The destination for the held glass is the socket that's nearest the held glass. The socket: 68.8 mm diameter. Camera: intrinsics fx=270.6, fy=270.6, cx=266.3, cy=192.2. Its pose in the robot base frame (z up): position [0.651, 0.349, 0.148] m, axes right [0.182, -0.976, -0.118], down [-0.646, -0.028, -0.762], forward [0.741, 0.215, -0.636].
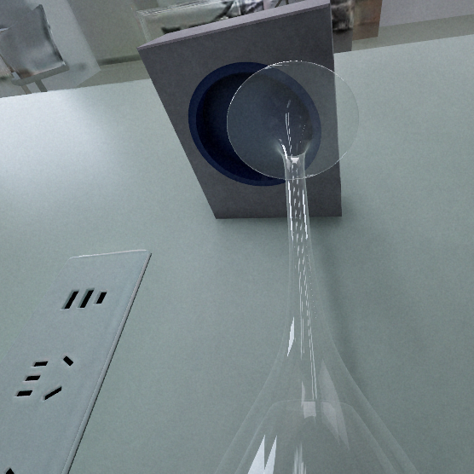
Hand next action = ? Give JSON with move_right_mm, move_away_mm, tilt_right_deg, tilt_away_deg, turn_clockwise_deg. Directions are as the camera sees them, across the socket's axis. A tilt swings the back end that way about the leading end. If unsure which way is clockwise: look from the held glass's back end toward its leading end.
{"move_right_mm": -19.0, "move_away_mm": 16.1, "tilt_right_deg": -9, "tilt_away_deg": -1, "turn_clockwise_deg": 0}
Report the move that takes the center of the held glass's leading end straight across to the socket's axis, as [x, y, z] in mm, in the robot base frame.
[0.0, 23.9, -7.0]
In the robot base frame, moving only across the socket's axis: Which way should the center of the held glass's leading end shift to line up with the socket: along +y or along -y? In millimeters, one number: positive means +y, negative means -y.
24
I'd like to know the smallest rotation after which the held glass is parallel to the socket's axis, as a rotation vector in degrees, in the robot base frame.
[0, 5, -8]
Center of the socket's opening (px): (252, 134)
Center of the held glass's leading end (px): (291, 127)
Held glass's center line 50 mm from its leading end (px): (295, 195)
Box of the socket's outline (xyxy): [196, 72, 312, 180]
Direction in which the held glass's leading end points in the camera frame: [0.03, -0.70, 0.71]
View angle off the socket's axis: 32 degrees
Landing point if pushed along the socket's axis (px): (293, 121)
